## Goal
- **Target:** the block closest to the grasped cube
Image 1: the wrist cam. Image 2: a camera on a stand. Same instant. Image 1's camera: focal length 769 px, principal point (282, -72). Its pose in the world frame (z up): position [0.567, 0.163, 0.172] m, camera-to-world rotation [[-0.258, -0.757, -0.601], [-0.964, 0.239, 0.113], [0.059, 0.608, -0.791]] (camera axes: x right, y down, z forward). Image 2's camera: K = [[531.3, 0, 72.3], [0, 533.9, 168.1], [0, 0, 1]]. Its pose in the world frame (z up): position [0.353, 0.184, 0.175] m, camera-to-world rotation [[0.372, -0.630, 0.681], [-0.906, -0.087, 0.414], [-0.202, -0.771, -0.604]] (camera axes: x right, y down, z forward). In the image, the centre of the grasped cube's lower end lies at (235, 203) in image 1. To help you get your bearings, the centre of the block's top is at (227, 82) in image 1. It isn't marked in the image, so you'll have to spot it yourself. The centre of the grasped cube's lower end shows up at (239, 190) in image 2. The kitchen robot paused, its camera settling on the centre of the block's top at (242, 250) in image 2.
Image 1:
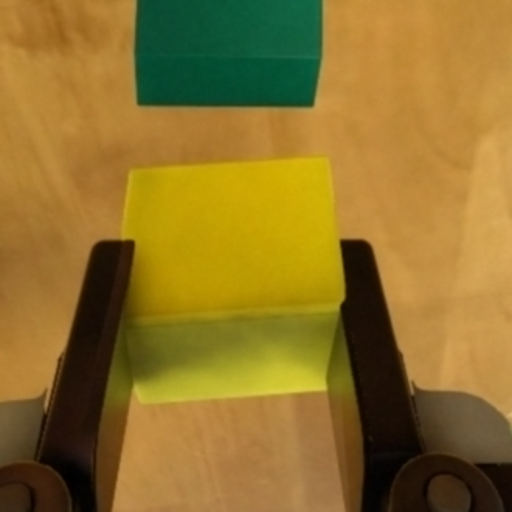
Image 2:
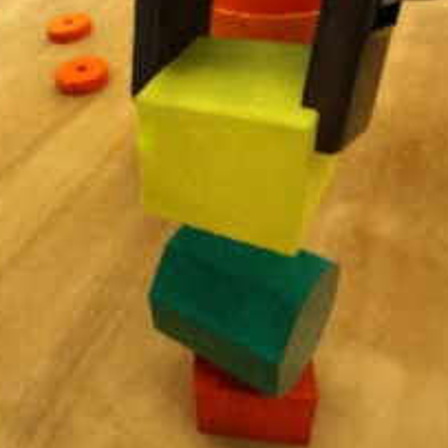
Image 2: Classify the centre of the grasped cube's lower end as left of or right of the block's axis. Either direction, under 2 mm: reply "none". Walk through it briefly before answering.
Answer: Leading end at (239, 190), block at (242, 250)
Gap along the axis ≈ 25.2 mm
Pushed straight on, it lands at (240, 264)
Its miss has a component of 2.3 px left
Scale that way ≈ 4.05 px/mm
Offset = 2.3 / 4.05 = 0.6 mm
Final answer: none
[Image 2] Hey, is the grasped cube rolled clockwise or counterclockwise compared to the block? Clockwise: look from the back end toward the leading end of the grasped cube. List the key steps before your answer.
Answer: Across its leading end, its midline runs from (171, 173) to (318, 209)
Matched to the block, that would run from (176, 168) to (314, 216)
So it's rolled about 8° counterclockwise
Final answer: counterclockwise
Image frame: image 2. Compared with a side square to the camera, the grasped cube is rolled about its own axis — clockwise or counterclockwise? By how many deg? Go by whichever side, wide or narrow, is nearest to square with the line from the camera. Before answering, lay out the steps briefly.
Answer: Across its leading end, its midline runs from (171, 173) to (318, 209)
Square to the camera, that would run from (163, 191) to (320, 189)
So it's rolled about 22° clockwise
Final answer: clockwise, 22°
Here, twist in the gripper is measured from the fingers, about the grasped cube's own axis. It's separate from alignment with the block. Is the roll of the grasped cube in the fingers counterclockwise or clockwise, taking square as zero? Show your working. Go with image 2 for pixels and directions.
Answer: Across its leading end, its midline runs from (171, 173) to (318, 209)
Square in the fingers, that would run from (174, 169) to (315, 215)
So it's rolled about 6° counterclockwise
Final answer: counterclockwise
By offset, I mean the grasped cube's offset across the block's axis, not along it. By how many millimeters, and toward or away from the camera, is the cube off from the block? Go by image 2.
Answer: 4.6 mm toward the camera.
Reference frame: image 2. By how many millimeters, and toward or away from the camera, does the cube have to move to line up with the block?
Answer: 4.6 mm away from the camera.
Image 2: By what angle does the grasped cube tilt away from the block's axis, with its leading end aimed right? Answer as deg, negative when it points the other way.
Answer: 0
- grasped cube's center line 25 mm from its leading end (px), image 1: (236, 344)
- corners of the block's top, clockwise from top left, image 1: (132, 52), (323, 56), (313, 110), (134, 108)
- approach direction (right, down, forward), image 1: [-0.06, -0.61, 0.79]
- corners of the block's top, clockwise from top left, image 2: (197, 206), (330, 259), (299, 306), (163, 242)
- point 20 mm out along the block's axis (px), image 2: (241, 193)
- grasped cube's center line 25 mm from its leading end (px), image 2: (236, 96)
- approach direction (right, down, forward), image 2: [0.20, 0.77, 0.60]
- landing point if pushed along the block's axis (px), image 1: (234, 96)
